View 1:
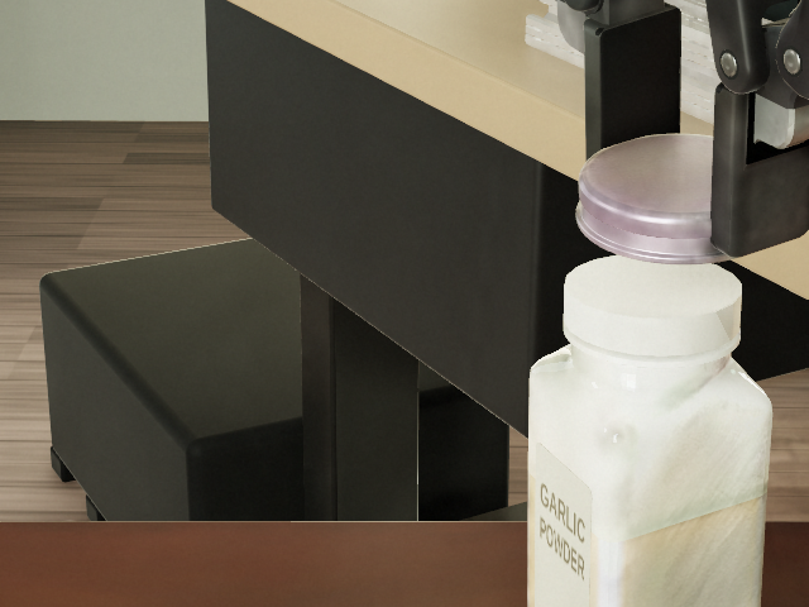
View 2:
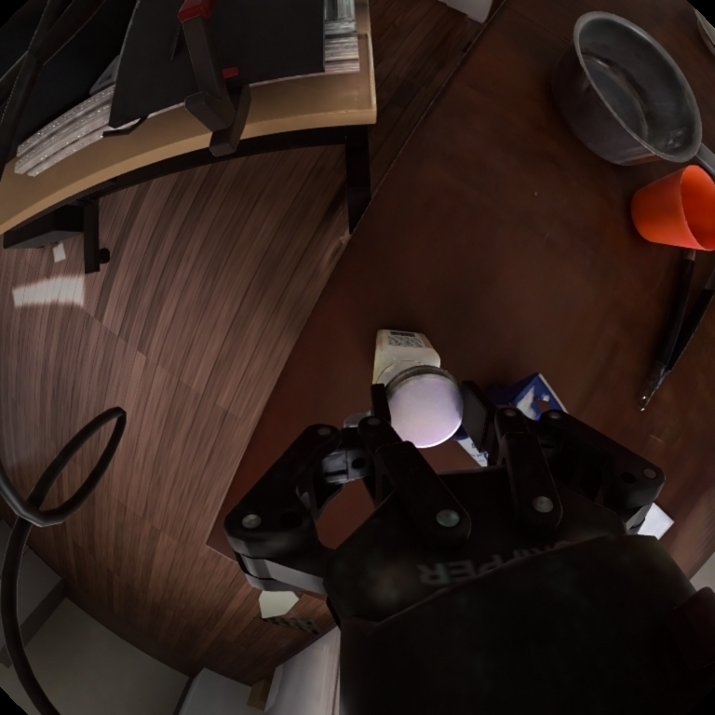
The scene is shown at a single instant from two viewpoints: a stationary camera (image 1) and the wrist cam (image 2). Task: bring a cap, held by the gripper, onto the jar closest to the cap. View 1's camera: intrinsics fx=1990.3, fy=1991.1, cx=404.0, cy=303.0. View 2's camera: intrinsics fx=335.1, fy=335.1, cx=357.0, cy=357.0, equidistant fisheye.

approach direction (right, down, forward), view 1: [0.01, 0.92, 0.38]
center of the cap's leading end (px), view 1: (680, 218)
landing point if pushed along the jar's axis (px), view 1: (676, 290)

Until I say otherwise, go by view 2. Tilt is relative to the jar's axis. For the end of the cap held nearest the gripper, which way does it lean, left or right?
right

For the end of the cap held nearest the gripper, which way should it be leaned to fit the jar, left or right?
left
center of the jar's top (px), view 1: (653, 284)
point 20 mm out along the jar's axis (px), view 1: (656, 197)

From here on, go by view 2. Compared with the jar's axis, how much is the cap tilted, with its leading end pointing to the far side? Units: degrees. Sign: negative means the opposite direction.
-6
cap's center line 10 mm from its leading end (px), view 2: (424, 413)

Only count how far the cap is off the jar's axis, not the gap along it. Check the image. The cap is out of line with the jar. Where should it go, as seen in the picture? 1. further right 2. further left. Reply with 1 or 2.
2
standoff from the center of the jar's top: 17 mm
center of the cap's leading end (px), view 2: (421, 404)
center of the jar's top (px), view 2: (408, 397)

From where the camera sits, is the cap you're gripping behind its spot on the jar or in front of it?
In front

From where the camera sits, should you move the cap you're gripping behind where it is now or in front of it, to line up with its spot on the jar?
Behind
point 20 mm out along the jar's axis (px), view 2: (411, 410)
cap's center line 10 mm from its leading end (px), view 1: (680, 175)
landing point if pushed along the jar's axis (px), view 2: (418, 393)

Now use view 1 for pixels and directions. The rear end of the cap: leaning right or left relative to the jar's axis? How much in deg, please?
left, 2 degrees

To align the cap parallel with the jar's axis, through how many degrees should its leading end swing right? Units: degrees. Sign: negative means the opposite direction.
-2

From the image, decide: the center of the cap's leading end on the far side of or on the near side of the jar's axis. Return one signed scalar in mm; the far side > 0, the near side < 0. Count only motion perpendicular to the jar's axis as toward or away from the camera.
-3
